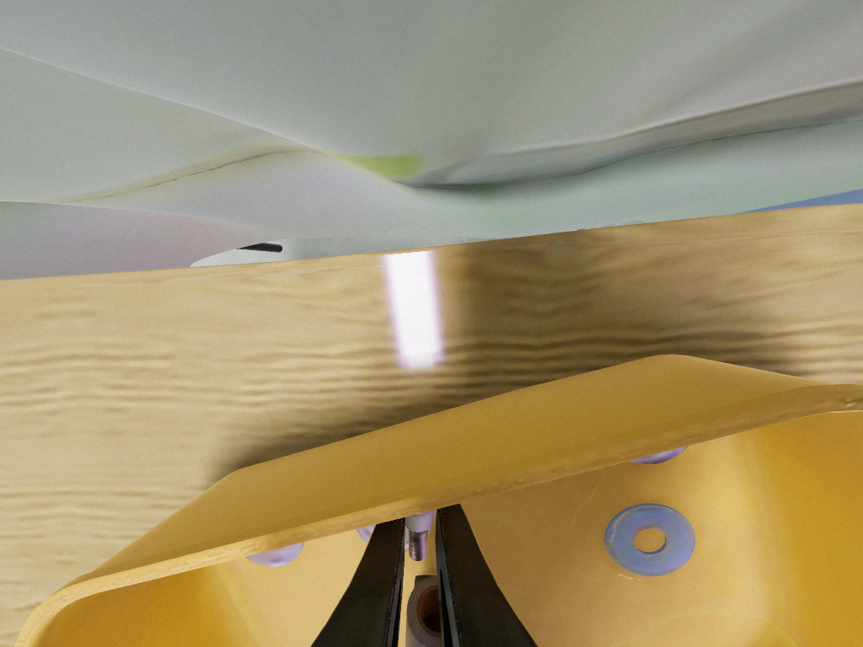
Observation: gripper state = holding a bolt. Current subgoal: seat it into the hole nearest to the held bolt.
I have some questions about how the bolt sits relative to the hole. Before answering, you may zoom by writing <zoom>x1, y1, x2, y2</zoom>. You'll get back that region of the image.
<zoom>340, 467, 520, 647</zoom>
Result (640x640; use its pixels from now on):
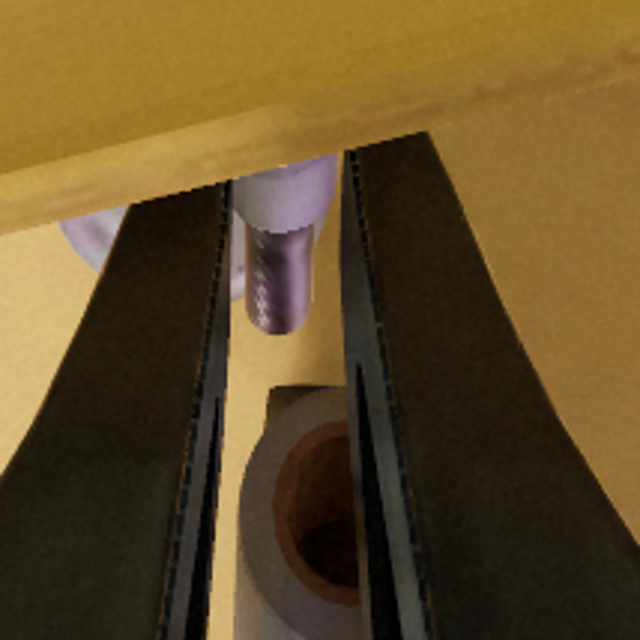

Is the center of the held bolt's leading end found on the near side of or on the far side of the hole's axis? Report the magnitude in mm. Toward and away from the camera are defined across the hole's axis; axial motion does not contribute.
far side, 8.5 mm

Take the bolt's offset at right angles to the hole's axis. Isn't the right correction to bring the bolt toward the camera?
Yes

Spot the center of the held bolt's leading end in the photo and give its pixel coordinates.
(278, 303)

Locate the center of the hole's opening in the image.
(349, 507)

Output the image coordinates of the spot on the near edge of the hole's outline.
(345, 587)

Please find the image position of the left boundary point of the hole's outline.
(286, 499)

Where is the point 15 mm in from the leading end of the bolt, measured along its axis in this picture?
(280, 189)

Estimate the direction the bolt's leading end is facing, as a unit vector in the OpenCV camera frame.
[-0.03, 0.93, 0.38]

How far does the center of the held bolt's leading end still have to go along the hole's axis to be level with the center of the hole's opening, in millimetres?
12.3 mm

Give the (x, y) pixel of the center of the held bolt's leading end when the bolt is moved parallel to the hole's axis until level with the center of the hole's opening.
(273, 389)

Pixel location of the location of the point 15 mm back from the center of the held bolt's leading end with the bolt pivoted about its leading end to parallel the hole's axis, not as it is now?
(284, 188)

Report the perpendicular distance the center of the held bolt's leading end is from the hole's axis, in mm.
11.4 mm
